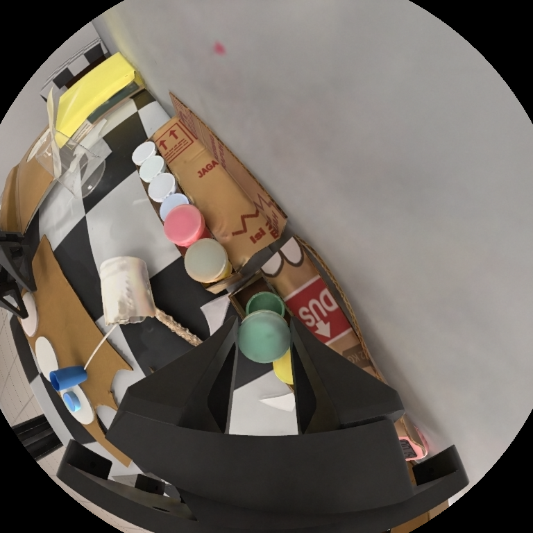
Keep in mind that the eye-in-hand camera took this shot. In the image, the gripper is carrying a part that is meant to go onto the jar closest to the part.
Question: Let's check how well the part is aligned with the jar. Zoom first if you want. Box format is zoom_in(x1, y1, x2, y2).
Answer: zoom_in(190, 240, 340, 390)
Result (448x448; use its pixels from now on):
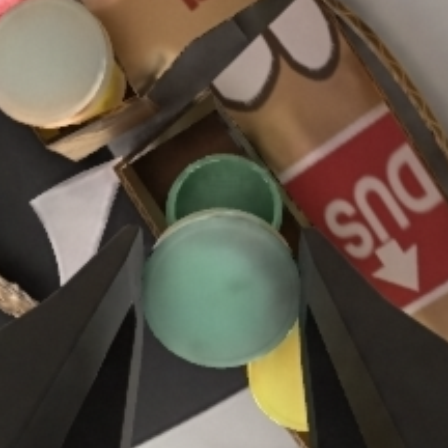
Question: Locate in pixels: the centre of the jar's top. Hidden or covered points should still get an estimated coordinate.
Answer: x=223, y=212
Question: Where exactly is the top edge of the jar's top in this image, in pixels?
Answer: x=224, y=154
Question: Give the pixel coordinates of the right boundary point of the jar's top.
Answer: x=282, y=212
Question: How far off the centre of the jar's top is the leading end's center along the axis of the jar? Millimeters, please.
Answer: Unclear when looking along the axis: probably 5 to 19 mm. A side view would settle it.
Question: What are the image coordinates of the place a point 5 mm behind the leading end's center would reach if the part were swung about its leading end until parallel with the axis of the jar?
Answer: x=221, y=286
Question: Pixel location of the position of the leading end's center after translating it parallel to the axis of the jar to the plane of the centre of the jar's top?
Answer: x=222, y=273
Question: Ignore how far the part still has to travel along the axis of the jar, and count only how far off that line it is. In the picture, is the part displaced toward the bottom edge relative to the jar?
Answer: Yes
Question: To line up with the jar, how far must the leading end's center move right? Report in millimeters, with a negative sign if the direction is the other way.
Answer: 0.4
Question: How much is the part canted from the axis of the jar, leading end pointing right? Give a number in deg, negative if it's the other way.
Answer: -1
